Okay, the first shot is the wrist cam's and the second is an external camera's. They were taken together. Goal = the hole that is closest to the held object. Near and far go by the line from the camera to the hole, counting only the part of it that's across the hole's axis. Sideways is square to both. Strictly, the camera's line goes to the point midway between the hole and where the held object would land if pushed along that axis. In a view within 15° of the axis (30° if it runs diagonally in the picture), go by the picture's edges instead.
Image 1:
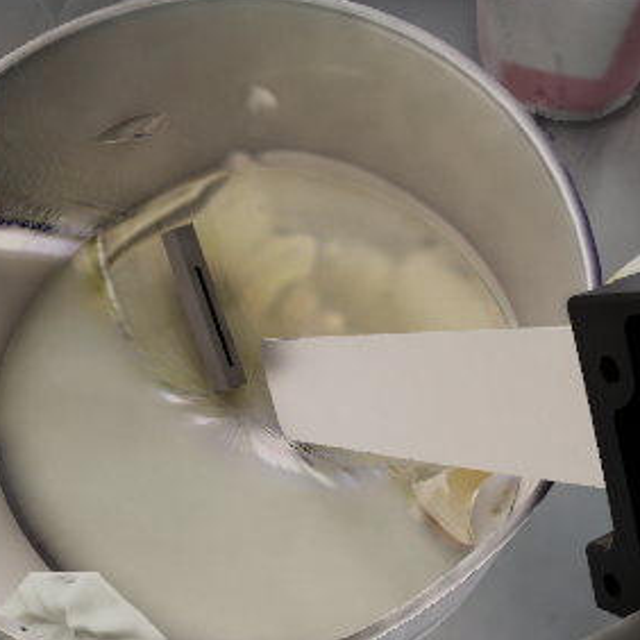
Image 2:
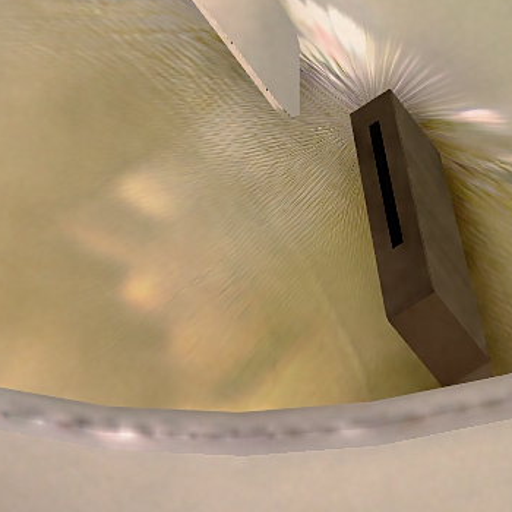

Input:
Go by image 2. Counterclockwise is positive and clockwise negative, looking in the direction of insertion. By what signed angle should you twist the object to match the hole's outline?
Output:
+3°
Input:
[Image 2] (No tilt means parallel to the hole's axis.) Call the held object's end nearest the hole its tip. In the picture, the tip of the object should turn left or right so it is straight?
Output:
right
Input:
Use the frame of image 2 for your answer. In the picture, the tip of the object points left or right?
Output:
left
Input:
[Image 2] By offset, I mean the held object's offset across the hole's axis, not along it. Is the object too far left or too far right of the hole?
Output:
left
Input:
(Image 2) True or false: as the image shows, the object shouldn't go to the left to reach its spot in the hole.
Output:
True
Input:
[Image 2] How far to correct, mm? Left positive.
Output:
-1 mm
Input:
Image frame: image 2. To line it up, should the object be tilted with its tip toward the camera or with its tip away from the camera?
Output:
Tilt it 2° with its tip away from the camera.
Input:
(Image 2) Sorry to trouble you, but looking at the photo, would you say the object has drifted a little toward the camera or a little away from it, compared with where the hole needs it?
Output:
away
